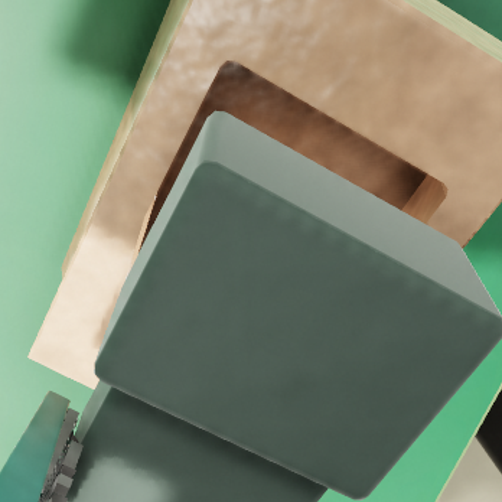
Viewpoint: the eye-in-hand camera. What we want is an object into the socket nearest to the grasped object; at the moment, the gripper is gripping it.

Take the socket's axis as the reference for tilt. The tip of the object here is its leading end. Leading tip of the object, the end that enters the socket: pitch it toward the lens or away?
Toward the lens
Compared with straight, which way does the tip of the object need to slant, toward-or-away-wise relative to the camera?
Toward the camera
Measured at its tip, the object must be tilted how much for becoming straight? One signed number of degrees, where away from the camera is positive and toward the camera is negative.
-5°
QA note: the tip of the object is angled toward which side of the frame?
Left
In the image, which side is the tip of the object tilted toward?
Left
